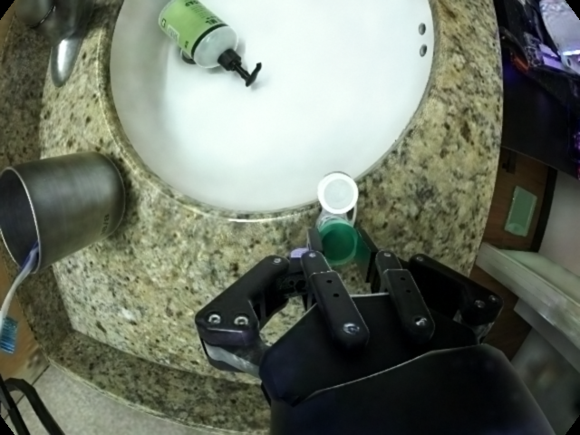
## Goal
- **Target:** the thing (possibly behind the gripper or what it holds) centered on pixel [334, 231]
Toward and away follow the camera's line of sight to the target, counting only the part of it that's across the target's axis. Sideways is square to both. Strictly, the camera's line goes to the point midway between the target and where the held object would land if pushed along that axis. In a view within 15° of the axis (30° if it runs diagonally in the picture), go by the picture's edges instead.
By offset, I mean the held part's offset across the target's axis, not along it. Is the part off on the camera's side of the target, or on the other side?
the camera's side
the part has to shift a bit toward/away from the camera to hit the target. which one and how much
away, 2 mm
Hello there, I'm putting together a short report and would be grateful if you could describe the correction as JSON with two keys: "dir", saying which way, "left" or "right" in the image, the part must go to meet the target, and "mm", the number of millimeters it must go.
{"dir": "right", "mm": 2}
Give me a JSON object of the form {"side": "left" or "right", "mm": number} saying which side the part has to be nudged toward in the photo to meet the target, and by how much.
{"side": "right", "mm": 2}
